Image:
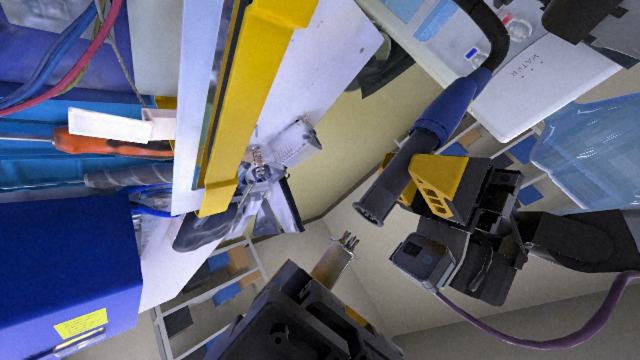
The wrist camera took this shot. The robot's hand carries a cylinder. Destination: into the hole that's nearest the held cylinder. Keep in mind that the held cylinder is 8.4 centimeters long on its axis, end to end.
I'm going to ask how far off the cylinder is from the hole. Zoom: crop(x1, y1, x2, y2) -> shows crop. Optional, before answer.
crop(300, 170, 410, 280)
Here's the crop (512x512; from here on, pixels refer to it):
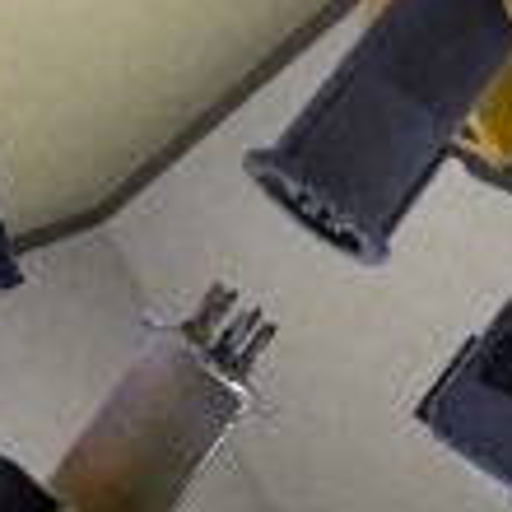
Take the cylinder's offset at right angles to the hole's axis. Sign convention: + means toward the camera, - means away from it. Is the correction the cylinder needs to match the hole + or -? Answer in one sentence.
The correction is +.
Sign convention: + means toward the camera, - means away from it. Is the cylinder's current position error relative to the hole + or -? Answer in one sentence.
The error is -.
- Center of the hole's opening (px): [309, 213]
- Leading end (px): [247, 304]
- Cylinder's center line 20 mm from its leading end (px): [182, 395]
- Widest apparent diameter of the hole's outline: 125 px
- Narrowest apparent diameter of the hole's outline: 26 px
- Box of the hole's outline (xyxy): [261, 173, 361, 252]
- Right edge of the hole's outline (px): [360, 252]
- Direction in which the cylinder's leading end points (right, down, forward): [0.62, -0.74, 0.27]
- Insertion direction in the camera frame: [0.64, -0.74, 0.21]
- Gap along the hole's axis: 18.2 mm
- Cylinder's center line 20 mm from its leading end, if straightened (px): [179, 393]
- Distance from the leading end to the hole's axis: 12.0 mm
